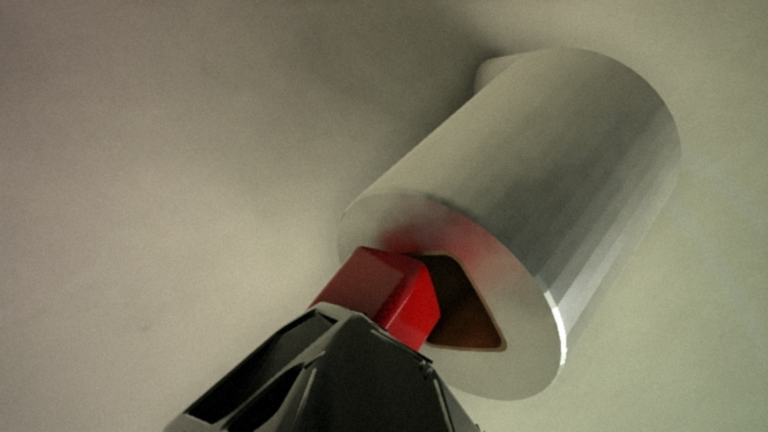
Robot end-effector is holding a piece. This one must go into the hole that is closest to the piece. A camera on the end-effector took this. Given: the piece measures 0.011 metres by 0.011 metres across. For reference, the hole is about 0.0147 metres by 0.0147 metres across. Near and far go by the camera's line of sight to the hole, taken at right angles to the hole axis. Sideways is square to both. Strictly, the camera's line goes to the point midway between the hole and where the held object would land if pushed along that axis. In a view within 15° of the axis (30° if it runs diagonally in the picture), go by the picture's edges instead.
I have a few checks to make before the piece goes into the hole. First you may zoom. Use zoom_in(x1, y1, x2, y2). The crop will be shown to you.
zoom_in(220, 72, 580, 432)
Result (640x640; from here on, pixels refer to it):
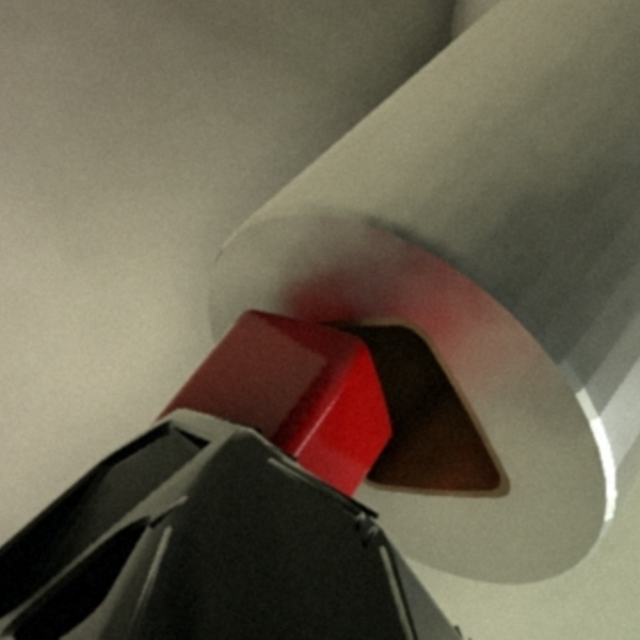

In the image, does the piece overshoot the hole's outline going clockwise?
Yes.
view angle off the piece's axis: 58.9°
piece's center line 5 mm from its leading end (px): (281, 422)
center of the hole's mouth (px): (387, 410)
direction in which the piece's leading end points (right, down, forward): [0.52, -0.64, 0.57]
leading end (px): (317, 372)

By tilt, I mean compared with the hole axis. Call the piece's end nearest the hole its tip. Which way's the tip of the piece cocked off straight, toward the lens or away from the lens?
Toward

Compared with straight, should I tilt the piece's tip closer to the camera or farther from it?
Farther from the camera.
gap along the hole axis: 1.2 mm
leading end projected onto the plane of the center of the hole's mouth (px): (327, 361)
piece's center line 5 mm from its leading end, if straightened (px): (276, 416)
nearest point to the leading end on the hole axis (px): (378, 421)
